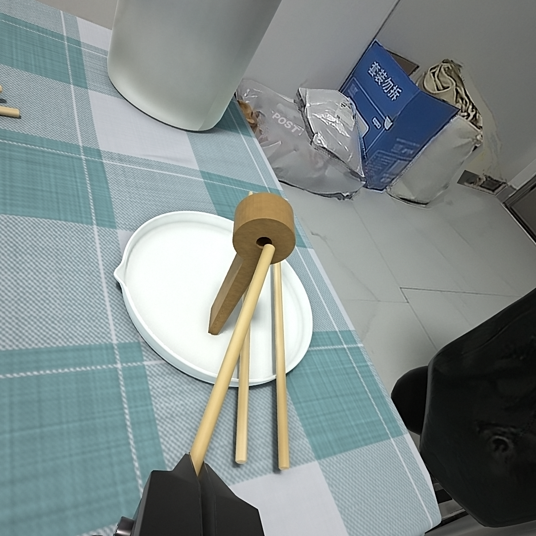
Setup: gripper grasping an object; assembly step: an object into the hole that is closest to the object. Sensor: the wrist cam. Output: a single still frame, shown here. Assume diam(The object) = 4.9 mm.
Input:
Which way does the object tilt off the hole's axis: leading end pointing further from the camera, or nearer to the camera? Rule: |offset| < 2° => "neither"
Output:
nearer
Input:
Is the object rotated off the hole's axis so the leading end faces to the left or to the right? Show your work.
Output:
Leading end at (269, 246)
50 mm back along its center line: (232, 352)
If it were straight, that would be at (270, 343)
The difference has a component of 39.0 px to the left
At about 2.8 px/mm, that's 39.0 / 2.8 = 13.9 mm
Its rear end leans asin(13.9 / 50) = 16° that way, so its leading end points to the right
Answer: right
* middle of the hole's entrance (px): (264, 242)
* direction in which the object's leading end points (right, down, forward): [0.27, -0.81, 0.52]
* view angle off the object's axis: 56°
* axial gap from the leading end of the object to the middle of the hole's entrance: 2.1 mm
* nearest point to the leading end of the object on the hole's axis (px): (264, 246)
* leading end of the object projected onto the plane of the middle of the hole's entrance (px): (269, 243)
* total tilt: 20°
